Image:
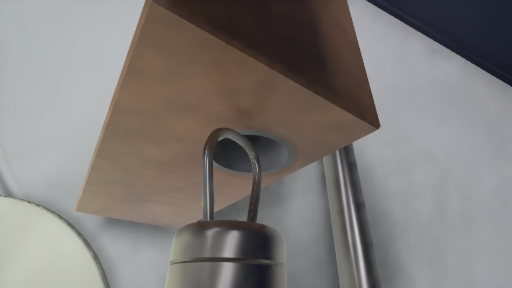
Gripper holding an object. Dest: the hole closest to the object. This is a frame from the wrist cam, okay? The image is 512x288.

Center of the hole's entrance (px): (249, 156)
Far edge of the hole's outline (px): (247, 172)
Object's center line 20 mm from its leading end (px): (228, 258)
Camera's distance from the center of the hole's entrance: 5.7 cm
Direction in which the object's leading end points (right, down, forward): [0.02, -0.86, 0.50]
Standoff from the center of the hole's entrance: 2.1 mm
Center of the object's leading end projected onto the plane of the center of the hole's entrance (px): (237, 122)
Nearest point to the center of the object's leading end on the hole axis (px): (248, 164)

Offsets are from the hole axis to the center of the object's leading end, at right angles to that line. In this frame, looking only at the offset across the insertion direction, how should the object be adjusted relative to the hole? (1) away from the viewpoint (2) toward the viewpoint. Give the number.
1

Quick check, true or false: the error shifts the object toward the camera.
True

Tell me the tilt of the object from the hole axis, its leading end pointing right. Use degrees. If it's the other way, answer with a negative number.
-1

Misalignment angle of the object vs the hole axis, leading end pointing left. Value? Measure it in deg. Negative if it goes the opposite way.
1
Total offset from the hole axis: 12.3 mm
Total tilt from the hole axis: 1°
